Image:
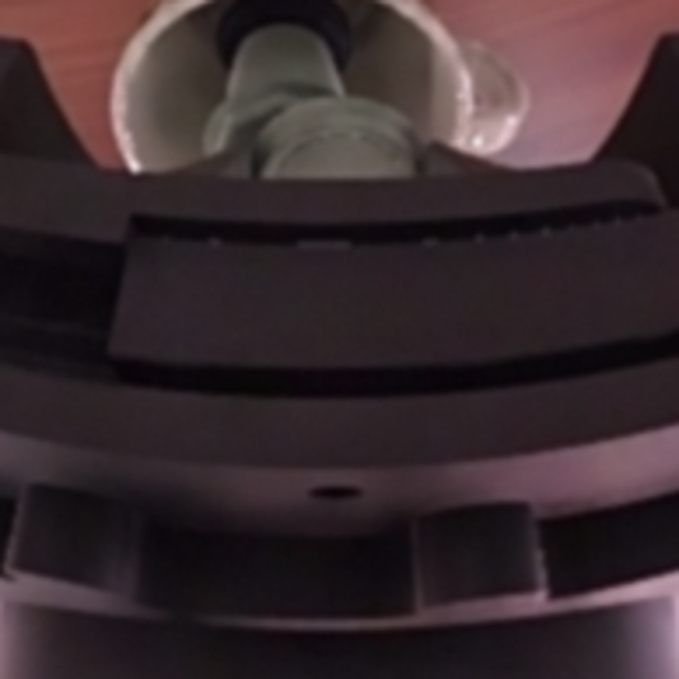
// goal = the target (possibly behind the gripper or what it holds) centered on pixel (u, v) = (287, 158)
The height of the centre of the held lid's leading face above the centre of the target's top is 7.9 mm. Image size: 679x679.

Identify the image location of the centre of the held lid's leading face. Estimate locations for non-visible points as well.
[339, 171]
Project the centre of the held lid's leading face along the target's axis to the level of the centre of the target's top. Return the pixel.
[336, 147]
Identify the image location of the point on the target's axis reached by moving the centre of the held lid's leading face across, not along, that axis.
[289, 182]
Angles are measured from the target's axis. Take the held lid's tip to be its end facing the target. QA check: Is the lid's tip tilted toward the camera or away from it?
The tip is tilted 9° away from the camera.
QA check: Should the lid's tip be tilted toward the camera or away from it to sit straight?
The tip should be tilted 9° toward the camera.
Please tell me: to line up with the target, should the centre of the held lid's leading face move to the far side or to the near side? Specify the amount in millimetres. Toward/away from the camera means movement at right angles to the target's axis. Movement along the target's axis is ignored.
Far side, 2 mm
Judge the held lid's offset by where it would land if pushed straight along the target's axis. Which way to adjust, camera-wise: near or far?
Far.
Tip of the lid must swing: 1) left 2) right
1
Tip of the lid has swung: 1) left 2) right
2
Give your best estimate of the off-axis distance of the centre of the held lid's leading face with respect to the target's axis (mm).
10 mm
